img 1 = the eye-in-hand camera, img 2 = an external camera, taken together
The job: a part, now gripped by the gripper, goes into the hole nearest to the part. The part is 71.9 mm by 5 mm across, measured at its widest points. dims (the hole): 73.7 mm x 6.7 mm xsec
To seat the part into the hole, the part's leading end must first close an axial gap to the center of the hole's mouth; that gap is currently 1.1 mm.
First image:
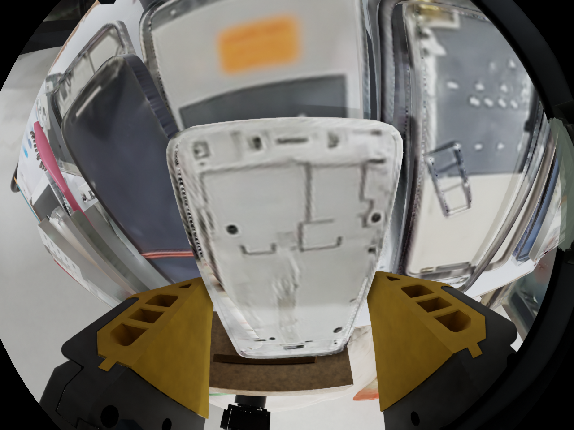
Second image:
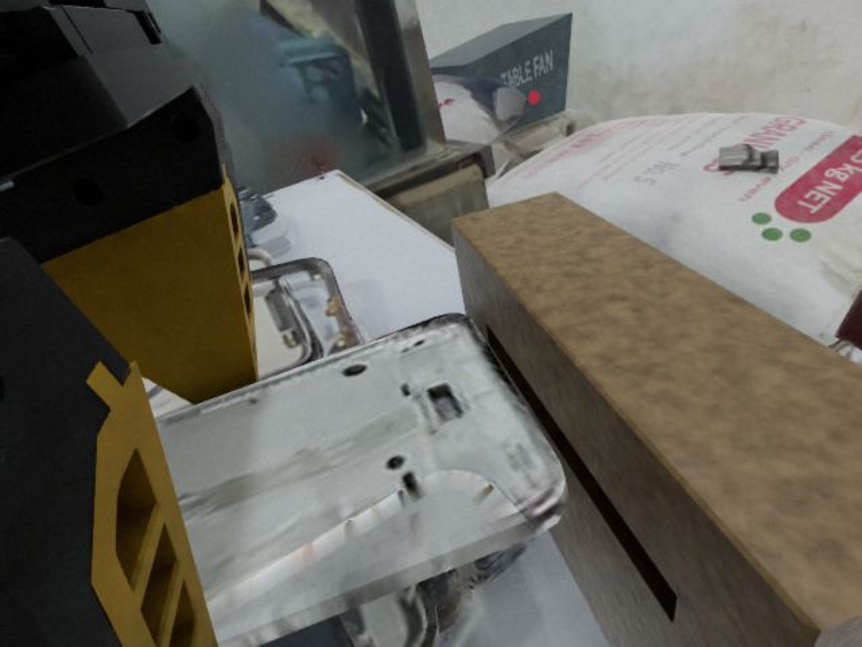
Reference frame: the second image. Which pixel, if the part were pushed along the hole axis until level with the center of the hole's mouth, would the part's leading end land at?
[514, 383]
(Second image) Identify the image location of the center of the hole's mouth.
[550, 427]
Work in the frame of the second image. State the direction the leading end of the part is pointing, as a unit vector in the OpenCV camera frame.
[0.94, -0.35, 0.05]
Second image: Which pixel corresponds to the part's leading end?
[509, 384]
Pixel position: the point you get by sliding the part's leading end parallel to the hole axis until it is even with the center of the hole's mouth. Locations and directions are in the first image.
[292, 355]
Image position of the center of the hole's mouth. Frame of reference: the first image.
[263, 360]
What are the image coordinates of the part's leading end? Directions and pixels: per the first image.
[291, 354]
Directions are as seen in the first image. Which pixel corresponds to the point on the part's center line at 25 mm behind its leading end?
[291, 339]
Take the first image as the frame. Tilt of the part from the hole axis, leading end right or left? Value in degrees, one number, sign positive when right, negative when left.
-2
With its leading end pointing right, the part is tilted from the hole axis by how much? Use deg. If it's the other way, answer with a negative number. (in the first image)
-2
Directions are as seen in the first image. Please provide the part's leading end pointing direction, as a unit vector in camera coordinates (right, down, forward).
[0.03, 0.86, 0.51]
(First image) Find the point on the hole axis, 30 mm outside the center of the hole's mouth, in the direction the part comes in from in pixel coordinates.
[256, 347]
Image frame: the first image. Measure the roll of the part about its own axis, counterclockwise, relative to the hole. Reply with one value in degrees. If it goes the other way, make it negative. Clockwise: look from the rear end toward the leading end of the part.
+1
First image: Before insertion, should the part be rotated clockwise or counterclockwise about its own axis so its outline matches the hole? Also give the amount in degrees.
1° clockwise
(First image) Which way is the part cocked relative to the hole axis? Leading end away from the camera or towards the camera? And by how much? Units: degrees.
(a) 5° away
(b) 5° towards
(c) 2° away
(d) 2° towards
b
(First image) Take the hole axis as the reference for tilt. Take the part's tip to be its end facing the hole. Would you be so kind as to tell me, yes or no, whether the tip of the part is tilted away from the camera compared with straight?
No
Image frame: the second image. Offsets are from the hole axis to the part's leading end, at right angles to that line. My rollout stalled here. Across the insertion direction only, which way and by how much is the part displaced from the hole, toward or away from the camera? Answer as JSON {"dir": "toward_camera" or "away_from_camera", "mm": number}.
{"dir": "away_from_camera", "mm": 16.9}
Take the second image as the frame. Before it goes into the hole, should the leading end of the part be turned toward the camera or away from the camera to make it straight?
away
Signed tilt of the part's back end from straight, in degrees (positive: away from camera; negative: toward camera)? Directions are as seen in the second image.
+5°
